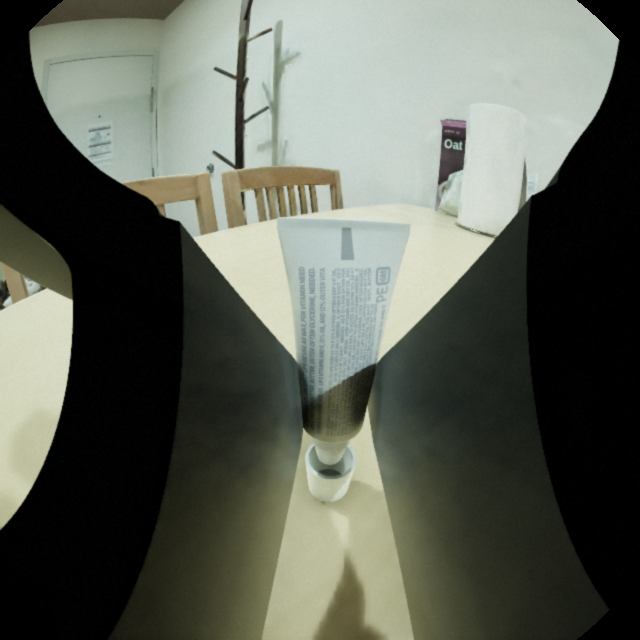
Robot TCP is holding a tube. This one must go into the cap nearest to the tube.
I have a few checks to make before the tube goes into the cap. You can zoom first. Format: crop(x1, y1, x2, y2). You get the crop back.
crop(250, 370, 390, 510)
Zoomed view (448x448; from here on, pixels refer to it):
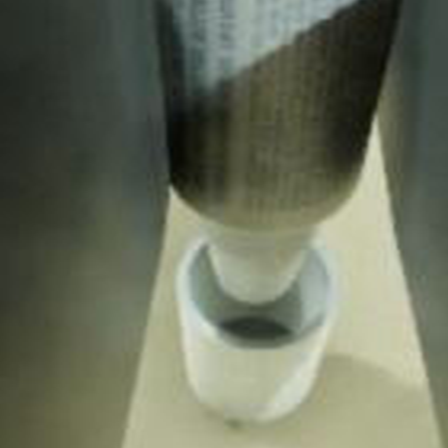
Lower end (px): (254, 276)
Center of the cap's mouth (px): (258, 280)
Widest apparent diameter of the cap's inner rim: 140 px
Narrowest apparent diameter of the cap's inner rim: 113 px
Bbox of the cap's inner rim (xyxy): [189, 225, 328, 338]
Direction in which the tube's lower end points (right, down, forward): [-0.03, 0.90, 0.44]
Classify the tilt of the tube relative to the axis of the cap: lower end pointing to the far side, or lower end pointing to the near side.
Near side
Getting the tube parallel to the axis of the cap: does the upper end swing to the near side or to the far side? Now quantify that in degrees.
Near side, 4.3 deg
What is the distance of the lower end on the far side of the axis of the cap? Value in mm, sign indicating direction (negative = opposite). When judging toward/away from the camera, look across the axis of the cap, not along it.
-0.2
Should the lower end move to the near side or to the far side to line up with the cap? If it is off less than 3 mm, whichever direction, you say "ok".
ok
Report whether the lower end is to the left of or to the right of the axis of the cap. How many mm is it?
Left, 0.4 mm
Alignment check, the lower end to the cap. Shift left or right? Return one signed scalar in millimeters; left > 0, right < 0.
-0.4
